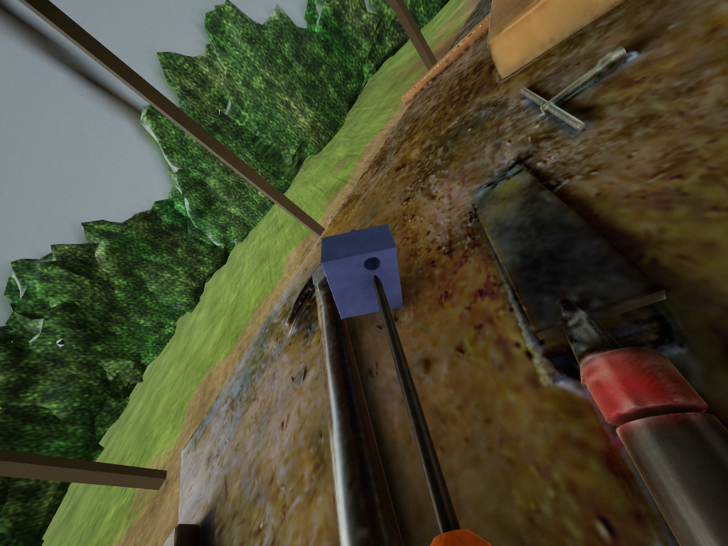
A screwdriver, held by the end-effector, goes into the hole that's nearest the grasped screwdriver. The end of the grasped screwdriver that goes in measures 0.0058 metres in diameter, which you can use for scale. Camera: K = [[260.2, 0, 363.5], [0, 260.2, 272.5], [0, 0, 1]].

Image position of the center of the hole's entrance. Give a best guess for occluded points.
(372, 263)
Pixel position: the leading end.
(375, 275)
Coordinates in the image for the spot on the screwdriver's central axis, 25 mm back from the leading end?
(381, 299)
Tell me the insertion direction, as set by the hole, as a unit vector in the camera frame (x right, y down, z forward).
[-0.10, -0.63, 0.77]
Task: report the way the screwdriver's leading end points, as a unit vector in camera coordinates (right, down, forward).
[-0.12, -0.54, 0.83]
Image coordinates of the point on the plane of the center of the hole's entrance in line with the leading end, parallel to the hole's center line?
(373, 267)
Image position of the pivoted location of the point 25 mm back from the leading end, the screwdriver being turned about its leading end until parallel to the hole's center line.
(380, 302)
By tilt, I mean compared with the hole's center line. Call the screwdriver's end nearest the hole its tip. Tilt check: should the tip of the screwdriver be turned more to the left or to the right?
right
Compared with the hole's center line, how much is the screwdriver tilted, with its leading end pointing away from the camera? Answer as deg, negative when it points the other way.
6
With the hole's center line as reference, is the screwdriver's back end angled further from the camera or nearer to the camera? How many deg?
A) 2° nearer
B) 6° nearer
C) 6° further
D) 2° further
B
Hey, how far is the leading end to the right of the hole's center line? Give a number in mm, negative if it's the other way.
0
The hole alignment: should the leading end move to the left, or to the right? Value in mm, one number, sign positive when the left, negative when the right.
0
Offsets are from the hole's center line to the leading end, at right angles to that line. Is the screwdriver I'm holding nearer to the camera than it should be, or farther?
It's farther than it should be.
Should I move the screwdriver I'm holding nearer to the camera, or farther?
I should move it nearer.
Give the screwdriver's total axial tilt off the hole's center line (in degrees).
7°
